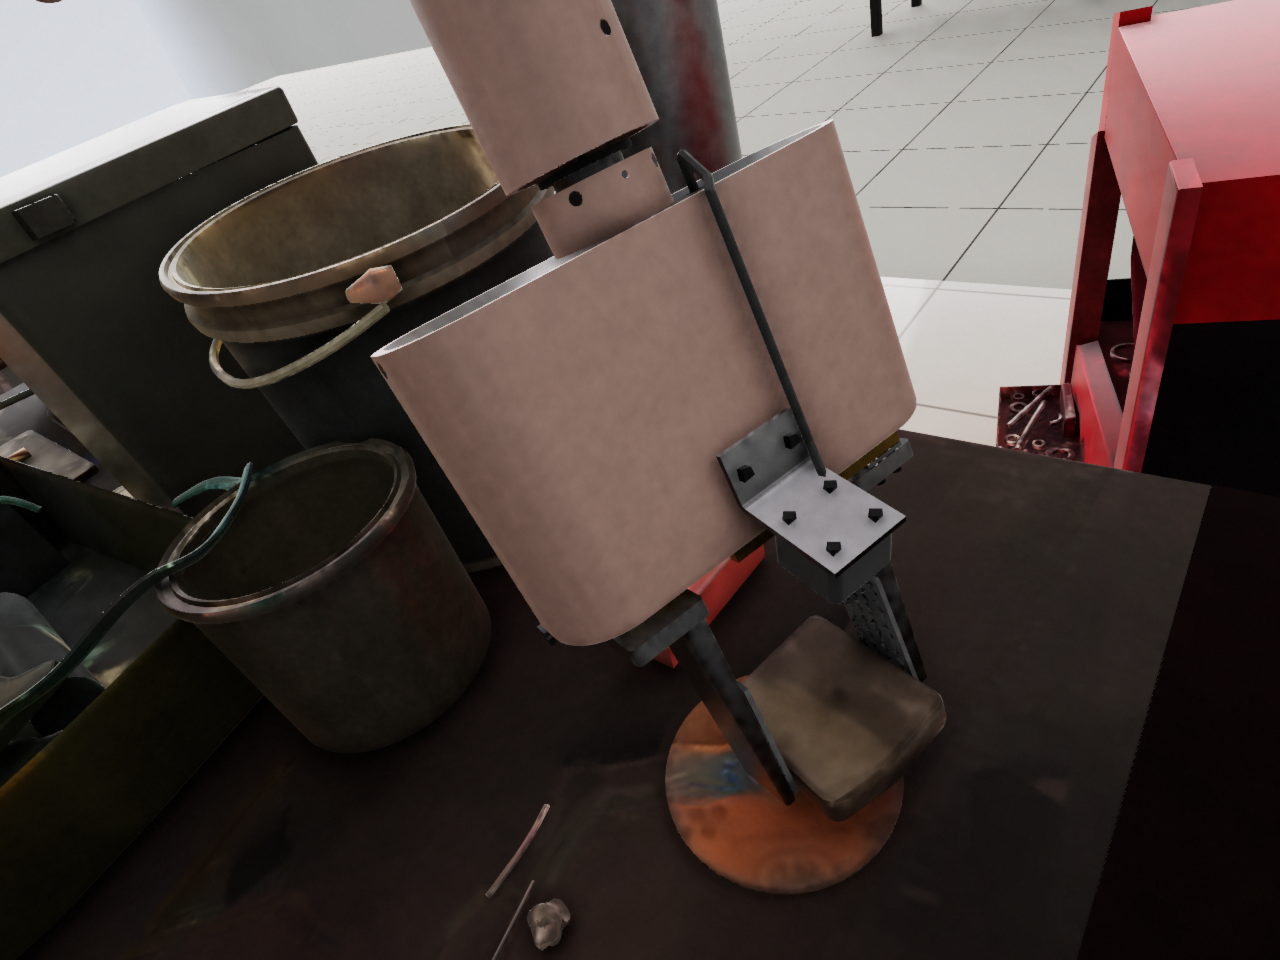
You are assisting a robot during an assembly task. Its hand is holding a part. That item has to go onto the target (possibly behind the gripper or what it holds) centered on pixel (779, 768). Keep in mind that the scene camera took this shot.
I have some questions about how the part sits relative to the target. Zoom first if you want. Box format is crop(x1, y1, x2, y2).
crop(590, 300, 1250, 960)
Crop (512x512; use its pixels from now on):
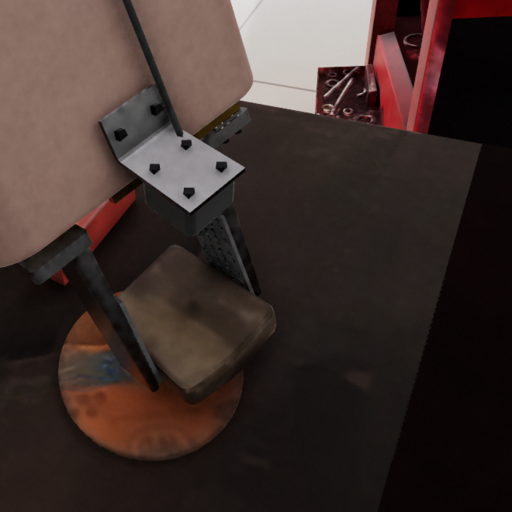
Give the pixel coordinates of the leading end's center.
(188,325)
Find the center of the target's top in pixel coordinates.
(147,363)
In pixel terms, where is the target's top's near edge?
(164,460)
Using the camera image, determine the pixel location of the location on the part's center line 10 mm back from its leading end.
(186,314)
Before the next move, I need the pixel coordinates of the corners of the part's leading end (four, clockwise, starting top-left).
(101,325), (179,255), (283,325), (199,414)
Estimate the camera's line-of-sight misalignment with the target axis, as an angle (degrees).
29°
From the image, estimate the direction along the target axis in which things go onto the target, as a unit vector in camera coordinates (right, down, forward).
[0.25, 0.75, 0.61]
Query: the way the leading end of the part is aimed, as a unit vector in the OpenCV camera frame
[0.25, 0.75, 0.61]
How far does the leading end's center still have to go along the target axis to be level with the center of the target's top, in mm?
18 mm
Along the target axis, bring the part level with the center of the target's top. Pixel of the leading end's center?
(191,345)
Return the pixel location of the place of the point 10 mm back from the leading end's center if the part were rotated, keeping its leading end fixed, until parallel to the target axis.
(186,314)
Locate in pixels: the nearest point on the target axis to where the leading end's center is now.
(142,344)
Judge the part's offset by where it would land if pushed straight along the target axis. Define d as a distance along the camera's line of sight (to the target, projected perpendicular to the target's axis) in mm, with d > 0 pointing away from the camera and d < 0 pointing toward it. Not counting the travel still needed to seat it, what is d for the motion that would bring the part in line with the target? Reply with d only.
-6
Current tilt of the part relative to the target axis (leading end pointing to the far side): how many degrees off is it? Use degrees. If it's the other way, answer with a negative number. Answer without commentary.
0
